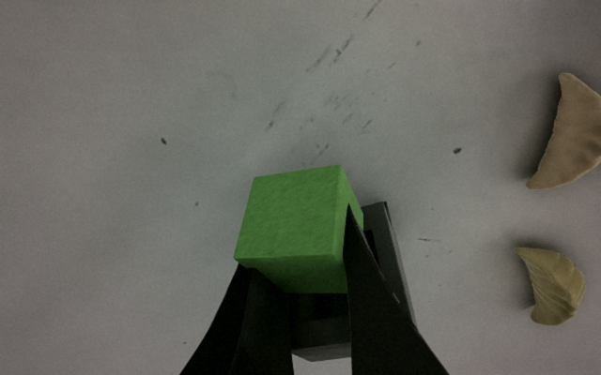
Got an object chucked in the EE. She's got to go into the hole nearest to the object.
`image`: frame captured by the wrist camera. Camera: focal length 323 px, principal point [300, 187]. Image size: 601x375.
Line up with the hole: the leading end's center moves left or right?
Right
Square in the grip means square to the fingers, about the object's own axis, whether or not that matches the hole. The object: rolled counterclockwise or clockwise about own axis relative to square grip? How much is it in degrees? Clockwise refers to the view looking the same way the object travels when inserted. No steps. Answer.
Clockwise, 10°
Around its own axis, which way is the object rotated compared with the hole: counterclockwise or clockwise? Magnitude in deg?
Clockwise, 10°
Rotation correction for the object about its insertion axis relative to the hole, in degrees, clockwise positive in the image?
-10
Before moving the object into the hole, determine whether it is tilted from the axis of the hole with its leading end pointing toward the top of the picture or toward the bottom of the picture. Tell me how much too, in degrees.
Down, 1°
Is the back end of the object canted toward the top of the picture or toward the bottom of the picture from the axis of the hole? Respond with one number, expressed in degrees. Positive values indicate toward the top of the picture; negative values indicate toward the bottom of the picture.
1
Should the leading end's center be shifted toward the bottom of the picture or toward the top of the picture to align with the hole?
Down
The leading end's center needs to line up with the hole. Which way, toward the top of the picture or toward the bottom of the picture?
Down
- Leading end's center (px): [321, 252]
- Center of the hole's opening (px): [337, 273]
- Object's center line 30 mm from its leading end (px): [292, 215]
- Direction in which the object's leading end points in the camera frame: [0.37, 0.57, 0.74]
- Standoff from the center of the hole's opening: 11.1 mm
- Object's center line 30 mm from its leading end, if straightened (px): [293, 216]
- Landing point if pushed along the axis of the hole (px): [329, 263]
